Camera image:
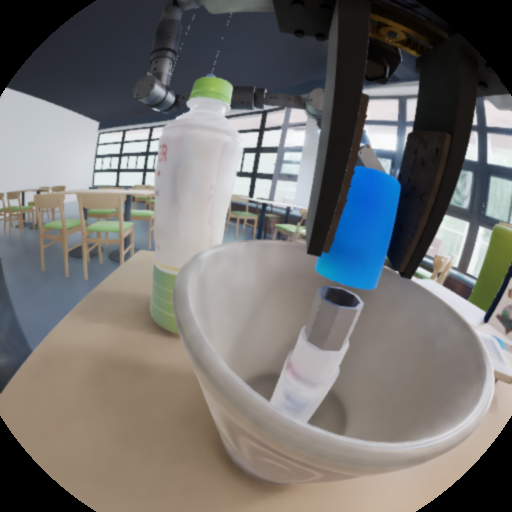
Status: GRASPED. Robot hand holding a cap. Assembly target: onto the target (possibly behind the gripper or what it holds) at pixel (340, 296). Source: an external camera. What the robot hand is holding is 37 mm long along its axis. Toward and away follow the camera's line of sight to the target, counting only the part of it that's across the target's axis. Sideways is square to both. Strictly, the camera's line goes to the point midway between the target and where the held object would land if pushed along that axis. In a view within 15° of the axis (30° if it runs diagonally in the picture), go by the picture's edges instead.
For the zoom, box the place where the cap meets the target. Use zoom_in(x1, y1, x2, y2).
zoom_in(180, 90, 430, 340)
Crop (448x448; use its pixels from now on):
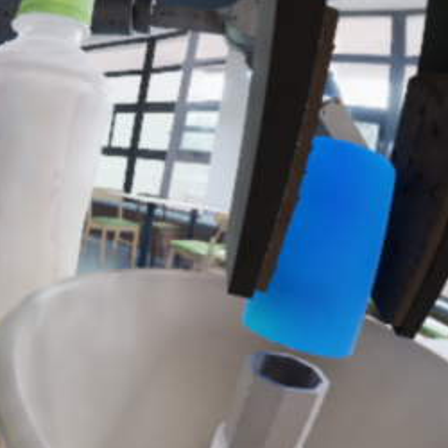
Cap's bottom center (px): [297, 335]
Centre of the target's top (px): [288, 370]
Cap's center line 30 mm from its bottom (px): [332, 189]
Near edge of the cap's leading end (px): [292, 348]
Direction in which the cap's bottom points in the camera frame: [-0.20, 0.96, 0.21]
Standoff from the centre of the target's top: 0.79 cm
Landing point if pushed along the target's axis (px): [285, 369]
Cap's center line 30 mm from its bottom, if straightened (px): [333, 188]
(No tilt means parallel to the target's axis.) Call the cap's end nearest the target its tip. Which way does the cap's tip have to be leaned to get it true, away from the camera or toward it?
Away
